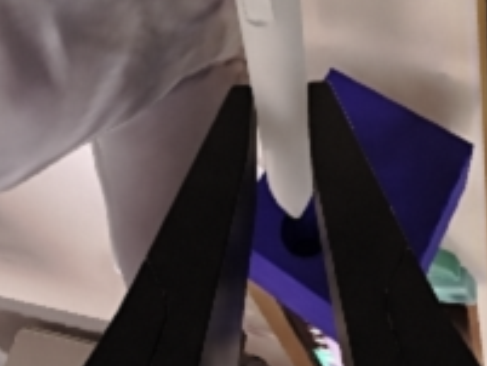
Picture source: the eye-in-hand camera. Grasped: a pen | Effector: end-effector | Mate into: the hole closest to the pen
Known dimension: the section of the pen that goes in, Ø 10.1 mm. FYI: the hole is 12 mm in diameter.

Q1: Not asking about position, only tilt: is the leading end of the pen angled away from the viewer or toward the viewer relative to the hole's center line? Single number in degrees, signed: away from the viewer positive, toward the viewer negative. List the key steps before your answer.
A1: Leading end at (296, 217)
50 mm back along its center line: (283, 115)
If it were straight, that would be at (281, 110)
The difference has a component of 5.2 px toward the viewer
At about 4.94 px/mm, that's 5.2 / 4.94 = 1.1 mm
Its rear end leans asin(1.1 / 50) = 1° that way, so its leading end points away from the viewer
=> 1
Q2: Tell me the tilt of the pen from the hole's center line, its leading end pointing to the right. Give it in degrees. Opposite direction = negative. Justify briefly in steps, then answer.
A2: Leading end at (296, 217)
50 mm back along its center line: (283, 115)
If it were straight, that would be at (281, 110)
The difference has a component of 0.7 px to the right
At about 5.2 px/mm, that's 0.7 / 5.2 = 0.1 mm
Its rear end leans asin(0.1 / 50) = 0° that way
=> 0
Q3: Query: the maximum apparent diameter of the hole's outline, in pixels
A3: 53 px
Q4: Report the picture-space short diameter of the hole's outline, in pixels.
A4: 49 px
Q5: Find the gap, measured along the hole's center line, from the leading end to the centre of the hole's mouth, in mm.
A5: 8.3 mm
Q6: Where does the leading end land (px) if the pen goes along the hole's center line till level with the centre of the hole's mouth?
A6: (298, 231)
